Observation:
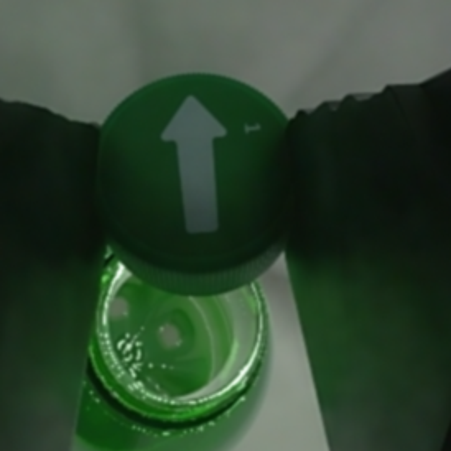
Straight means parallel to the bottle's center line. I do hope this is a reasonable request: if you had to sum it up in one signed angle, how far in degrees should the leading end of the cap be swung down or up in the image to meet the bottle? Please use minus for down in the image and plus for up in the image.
+6°
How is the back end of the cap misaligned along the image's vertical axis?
Tilted up
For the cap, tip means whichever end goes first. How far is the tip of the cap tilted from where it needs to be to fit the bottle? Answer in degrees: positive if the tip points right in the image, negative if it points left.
+9°
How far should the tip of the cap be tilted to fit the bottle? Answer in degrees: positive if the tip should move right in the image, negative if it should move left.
-9°
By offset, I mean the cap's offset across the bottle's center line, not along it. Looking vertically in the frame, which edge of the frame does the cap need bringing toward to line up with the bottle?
The bottom edge
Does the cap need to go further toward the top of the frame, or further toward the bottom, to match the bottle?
Further toward the bottom
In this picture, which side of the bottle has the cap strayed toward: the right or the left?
It has strayed toward the right.
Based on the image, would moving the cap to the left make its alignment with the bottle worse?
No
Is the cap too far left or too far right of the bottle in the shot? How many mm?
Right, 1.5 mm
